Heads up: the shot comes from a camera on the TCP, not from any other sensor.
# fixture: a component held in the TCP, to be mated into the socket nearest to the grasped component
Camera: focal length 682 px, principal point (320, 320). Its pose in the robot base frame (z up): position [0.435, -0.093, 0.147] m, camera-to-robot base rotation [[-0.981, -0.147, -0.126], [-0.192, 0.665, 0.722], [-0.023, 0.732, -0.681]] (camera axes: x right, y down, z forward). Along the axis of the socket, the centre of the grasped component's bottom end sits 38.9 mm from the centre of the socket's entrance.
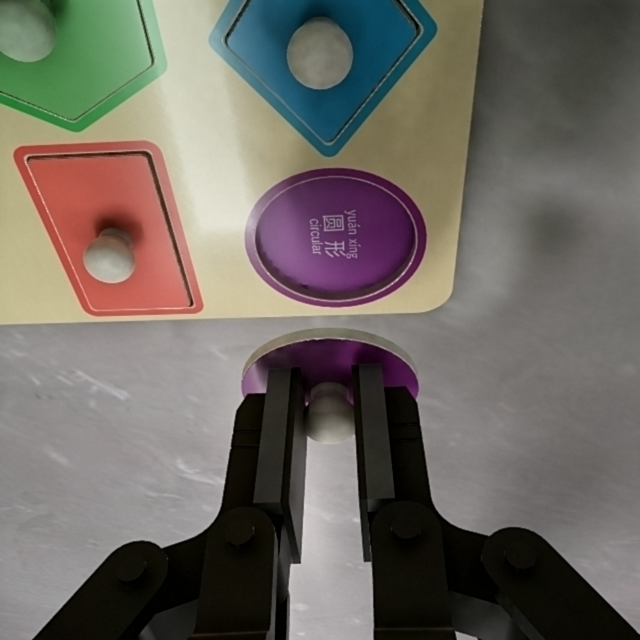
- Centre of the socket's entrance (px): (335, 244)
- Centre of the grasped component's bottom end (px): (329, 381)
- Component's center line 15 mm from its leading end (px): (329, 436)
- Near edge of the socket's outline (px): (336, 177)
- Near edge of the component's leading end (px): (330, 326)
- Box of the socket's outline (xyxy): [256, 179, 416, 300]
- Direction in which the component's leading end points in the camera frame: [0.01, -0.78, 0.63]
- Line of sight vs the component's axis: 56°
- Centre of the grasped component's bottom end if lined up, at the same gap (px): (334, 354)
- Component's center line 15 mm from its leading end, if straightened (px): (329, 433)
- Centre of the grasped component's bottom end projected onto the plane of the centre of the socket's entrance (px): (331, 271)
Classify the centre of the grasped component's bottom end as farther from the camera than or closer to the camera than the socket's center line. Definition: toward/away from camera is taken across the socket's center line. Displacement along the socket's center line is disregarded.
Farther
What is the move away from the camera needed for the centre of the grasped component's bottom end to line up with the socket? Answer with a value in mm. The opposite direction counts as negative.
-9.9
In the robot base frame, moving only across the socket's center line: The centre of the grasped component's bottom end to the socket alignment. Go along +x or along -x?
+x
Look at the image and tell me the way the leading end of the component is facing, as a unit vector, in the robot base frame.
[0.03, -0.07, -1.00]
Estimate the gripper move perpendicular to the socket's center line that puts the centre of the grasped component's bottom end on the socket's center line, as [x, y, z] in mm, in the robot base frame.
[1.1, -9.9, 0.0]
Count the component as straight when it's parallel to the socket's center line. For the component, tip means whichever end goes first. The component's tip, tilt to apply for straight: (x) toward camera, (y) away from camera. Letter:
y
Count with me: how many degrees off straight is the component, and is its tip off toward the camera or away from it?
4 degrees, toward the camera.
